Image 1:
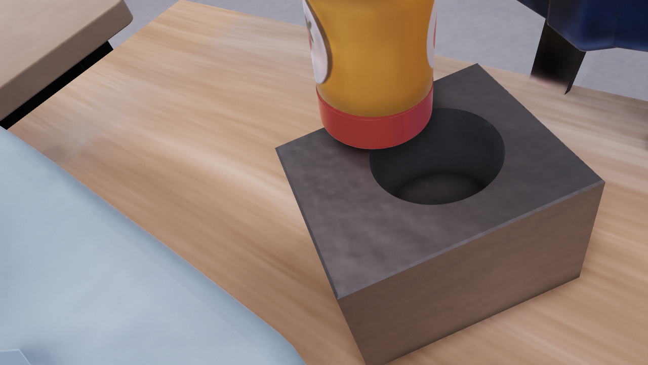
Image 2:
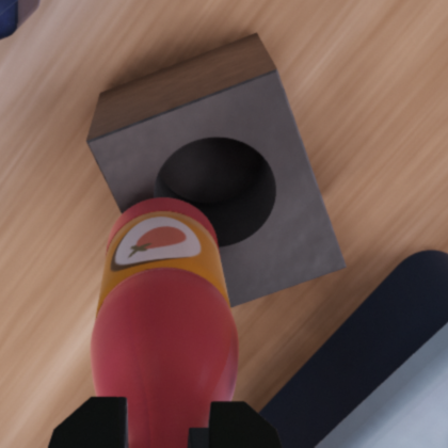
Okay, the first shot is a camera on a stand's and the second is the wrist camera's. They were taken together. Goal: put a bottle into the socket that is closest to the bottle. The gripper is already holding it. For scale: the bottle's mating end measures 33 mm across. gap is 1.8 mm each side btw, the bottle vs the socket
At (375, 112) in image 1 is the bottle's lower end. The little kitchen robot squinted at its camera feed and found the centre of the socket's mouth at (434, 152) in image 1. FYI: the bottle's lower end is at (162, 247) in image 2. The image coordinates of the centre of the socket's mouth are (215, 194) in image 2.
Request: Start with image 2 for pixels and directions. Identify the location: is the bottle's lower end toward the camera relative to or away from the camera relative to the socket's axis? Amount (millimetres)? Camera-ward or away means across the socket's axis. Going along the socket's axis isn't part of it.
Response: 14.5 mm away

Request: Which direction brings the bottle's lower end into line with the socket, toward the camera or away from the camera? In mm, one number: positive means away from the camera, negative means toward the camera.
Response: -14.5

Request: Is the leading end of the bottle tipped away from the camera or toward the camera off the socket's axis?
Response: away

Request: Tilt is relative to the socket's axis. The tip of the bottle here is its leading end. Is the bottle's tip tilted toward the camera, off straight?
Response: No.

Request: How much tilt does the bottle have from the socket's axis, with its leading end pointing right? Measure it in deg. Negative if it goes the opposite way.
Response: -1
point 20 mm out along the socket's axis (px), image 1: (428, 96)
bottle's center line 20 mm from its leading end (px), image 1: (372, 56)
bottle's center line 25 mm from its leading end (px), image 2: (163, 286)
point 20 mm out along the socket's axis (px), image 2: (220, 227)
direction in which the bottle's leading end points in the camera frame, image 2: [-0.07, -0.26, 0.96]
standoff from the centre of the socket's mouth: 4.0 mm
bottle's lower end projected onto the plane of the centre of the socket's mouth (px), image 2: (162, 240)
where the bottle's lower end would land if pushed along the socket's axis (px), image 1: (377, 122)

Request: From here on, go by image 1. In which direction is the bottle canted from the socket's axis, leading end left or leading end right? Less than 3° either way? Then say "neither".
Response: left

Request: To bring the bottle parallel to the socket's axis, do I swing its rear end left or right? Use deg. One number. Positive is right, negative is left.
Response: -7
